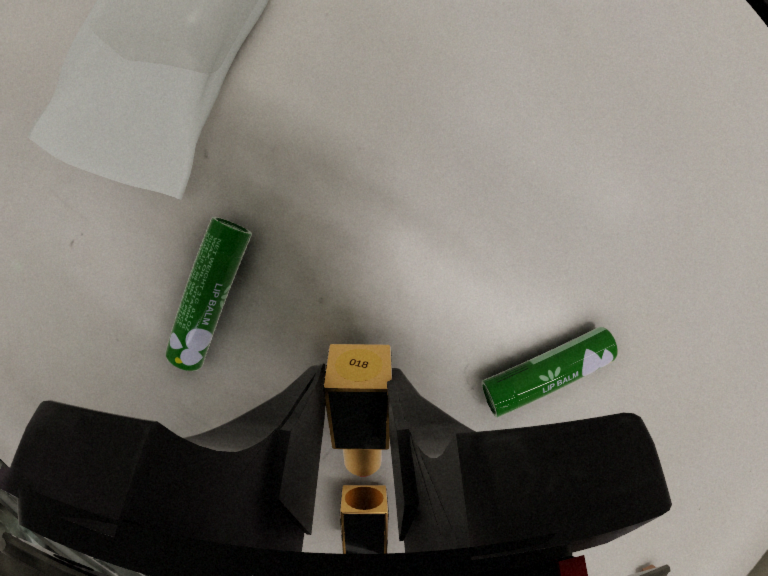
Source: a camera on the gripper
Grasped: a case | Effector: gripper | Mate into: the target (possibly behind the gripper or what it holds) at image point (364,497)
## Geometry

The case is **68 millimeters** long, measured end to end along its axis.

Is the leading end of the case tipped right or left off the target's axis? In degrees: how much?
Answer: 1° right
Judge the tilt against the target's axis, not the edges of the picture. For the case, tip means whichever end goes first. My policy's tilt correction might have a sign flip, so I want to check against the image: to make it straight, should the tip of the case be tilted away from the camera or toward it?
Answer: The tip should be tilted toward the camera.
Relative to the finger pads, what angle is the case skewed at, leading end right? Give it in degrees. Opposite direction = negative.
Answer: 0
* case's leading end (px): (363, 466)
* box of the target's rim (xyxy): [344, 486, 383, 509]
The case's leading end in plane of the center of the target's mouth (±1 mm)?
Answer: no
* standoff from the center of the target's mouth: 20.4 mm
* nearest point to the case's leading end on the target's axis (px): (363, 465)
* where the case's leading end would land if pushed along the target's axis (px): (363, 498)
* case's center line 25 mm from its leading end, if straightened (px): (362, 421)
